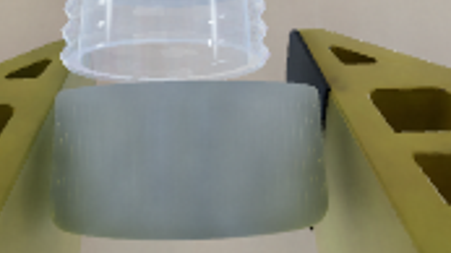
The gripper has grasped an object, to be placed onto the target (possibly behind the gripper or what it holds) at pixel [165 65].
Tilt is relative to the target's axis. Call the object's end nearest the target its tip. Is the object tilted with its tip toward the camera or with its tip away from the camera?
It's tilted 4° with its tip toward the camera.
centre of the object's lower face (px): (187, 93)
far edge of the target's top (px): (166, 84)
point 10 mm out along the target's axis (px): (164, 146)
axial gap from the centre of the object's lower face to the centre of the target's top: 3.5 mm
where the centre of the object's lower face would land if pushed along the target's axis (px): (187, 66)
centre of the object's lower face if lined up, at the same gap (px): (164, 93)
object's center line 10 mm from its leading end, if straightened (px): (188, 177)
